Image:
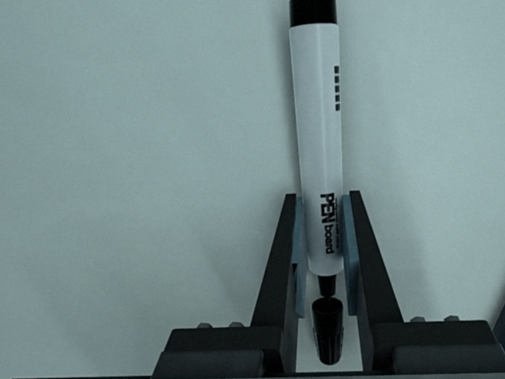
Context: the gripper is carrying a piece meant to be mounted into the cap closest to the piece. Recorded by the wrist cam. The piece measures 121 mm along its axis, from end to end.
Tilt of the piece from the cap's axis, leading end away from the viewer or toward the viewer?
Away
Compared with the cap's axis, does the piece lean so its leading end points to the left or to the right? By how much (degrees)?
0 deg
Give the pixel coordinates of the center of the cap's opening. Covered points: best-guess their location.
(327, 305)
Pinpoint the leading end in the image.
(328, 302)
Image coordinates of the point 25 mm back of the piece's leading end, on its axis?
(325, 257)
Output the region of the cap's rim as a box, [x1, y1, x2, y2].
[313, 297, 341, 313]
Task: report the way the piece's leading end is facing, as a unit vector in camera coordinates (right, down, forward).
[0.06, 0.90, 0.43]
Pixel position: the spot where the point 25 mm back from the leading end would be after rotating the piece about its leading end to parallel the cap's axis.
(326, 255)
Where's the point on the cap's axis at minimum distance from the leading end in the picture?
(327, 301)
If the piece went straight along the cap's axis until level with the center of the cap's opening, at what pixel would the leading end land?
(328, 305)
